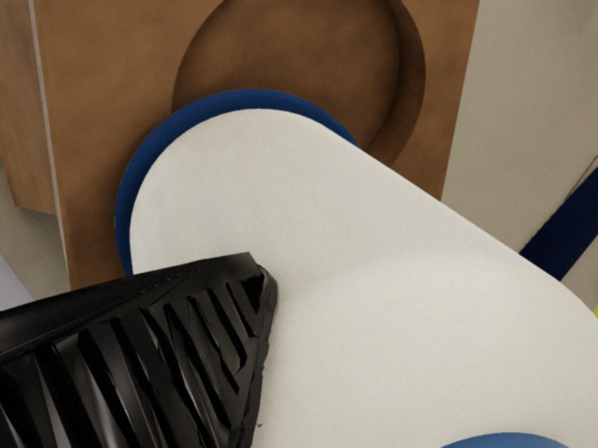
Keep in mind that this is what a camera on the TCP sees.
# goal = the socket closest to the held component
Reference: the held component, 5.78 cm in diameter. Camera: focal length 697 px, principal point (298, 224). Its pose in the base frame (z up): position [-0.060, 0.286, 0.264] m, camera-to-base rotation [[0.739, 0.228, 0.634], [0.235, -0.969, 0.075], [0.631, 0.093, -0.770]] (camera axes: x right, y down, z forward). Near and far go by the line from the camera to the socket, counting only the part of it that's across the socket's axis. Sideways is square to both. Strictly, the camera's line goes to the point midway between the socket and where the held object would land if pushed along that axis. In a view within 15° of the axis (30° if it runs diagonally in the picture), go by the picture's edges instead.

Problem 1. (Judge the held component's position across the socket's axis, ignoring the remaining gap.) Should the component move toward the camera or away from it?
toward

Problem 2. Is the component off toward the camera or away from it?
away

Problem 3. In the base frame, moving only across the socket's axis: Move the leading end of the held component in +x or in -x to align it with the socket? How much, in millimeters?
4.7 mm +x

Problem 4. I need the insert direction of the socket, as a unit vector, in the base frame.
[0.11, 0.46, -0.88]

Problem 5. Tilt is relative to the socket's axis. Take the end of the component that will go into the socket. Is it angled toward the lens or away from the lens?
Away from the lens

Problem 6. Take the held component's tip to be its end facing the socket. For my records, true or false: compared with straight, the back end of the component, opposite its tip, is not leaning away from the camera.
True

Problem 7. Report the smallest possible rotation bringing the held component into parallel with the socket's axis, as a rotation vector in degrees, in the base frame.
[8, 10, 6]

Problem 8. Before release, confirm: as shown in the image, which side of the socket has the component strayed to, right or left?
Left

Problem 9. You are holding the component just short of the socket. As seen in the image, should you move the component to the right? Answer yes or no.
Yes

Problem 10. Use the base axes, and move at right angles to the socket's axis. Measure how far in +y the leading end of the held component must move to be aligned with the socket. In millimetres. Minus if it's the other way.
23.1
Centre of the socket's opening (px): (306, 104)
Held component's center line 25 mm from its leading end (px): (274, 260)
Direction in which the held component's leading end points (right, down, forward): [-0.26, -0.32, 0.91]
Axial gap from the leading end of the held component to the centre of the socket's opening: 11.8 mm
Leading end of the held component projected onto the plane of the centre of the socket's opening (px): (233, 194)
